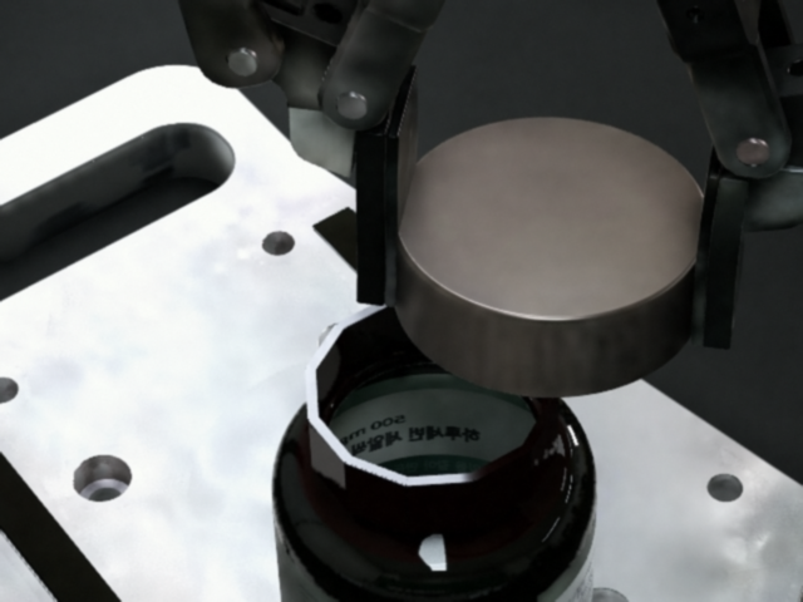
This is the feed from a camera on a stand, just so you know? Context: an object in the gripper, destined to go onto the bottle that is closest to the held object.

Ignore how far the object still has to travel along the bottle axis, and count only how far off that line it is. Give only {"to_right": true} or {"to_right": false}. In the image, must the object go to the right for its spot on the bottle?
{"to_right": false}
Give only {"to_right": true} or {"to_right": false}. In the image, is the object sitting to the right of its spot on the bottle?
{"to_right": true}
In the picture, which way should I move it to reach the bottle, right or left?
left
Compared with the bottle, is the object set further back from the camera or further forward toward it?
Further forward
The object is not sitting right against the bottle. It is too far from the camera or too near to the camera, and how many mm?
Too near to the camera, by 9.6 mm.
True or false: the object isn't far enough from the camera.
True
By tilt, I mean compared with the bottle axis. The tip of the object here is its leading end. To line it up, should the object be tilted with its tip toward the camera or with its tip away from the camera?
Tilt it 6° with its tip away from the camera.
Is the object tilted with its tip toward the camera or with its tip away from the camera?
It's tilted 6° with its tip toward the camera.
